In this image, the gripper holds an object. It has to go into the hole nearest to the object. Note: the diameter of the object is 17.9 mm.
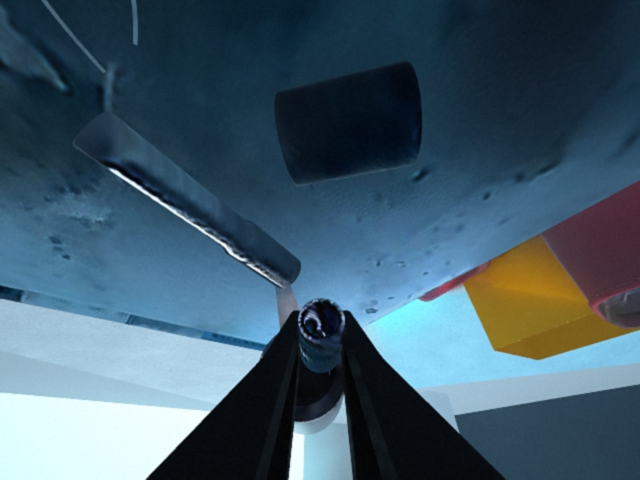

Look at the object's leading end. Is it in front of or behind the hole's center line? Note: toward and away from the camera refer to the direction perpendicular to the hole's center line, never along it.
Behind
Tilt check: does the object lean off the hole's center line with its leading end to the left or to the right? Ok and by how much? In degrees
1 degree left
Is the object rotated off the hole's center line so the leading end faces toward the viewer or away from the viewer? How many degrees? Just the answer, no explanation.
0 degrees
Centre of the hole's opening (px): [302, 367]
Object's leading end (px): [320, 351]
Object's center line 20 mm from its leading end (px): [321, 332]
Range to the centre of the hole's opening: 12.1 cm
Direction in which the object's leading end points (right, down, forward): [-0.01, 0.68, 0.74]
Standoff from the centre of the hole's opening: 0.4 mm
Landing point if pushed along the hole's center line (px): [320, 351]
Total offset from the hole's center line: 10.0 mm
